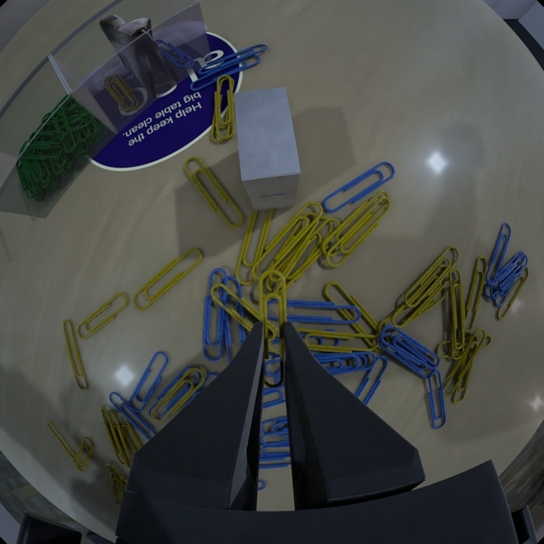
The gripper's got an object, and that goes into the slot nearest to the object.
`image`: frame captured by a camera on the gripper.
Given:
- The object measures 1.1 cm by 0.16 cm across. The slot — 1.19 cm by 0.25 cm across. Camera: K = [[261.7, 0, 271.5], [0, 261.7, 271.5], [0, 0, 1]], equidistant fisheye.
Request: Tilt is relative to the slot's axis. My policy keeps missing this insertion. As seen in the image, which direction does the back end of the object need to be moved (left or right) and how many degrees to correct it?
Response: Right, 5 degrees
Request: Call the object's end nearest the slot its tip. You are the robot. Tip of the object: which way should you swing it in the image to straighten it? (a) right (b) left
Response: b
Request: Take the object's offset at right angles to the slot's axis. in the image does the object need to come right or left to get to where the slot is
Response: right
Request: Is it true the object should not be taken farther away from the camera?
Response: No
